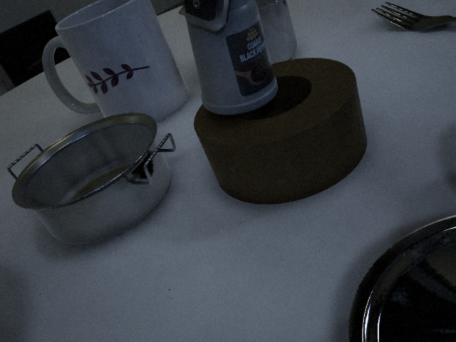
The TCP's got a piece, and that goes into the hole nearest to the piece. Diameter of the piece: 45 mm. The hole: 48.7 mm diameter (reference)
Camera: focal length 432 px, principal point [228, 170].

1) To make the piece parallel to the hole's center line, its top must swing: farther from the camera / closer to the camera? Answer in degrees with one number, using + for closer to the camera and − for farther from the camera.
-2
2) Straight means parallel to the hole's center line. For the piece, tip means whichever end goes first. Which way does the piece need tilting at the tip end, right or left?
Right
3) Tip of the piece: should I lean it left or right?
Right.
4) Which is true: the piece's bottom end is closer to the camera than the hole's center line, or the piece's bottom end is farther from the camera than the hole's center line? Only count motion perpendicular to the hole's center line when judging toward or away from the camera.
Farther
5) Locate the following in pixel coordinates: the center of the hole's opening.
[270, 96]
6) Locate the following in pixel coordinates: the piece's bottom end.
[240, 95]
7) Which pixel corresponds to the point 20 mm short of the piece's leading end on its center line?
[233, 64]
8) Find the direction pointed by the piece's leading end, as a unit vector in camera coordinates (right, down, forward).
[0.21, 0.78, 0.59]
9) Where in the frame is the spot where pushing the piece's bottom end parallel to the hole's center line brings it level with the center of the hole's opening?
[242, 103]
